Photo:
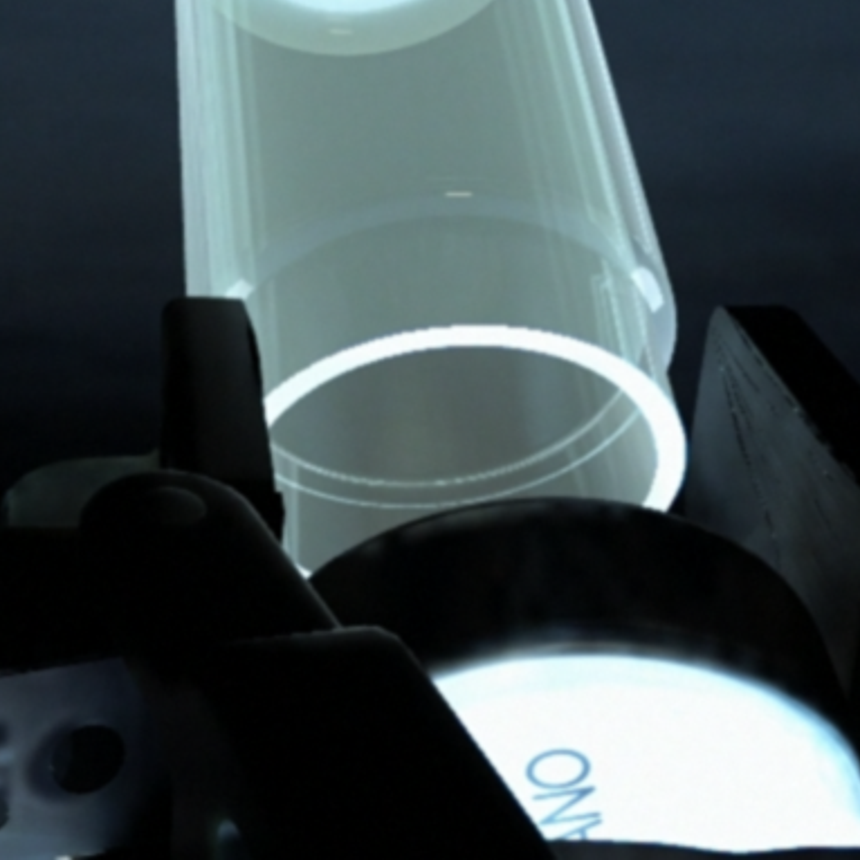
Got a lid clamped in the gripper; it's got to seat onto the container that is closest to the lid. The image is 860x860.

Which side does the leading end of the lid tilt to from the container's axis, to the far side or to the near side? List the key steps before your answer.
If it were straight, the lid would be seen about 59° from end-on
It's seen about 50° from end-on
Its rear end leans 59 - 50 = 9° to the near side, so its leading end points to the far side
Answer: far side
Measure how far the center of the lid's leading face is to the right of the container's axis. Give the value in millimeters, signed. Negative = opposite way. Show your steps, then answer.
Leading end at (522, 709), container at (449, 482)
Gap along the axis ≈ 21.9 mm
Pushed straight on, it lands at (484, 477)
Its miss has a component of 34.8 px right
Scale that way ≈ 12.2 px/mm
Offset = 34.8 / 12.2 = 2.9 mm
Answer: 2.9
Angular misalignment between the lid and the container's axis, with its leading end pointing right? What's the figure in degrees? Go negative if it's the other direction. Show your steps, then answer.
Leading end at (522, 709)
10 mm back along its center line: (545, 819)
If it were straight, that would be at (543, 832)
The difference has a component of 4.0 px right
At about 14.38 px/mm, that's 4.0 / 14.38 = 0.3 mm
Its rear end leans asin(0.3 / 10) = 2° that way, so its leading end points left
Answer: -2
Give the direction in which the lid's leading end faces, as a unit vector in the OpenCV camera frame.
[0.03, -0.57, 0.82]
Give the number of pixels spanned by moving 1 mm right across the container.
12.2
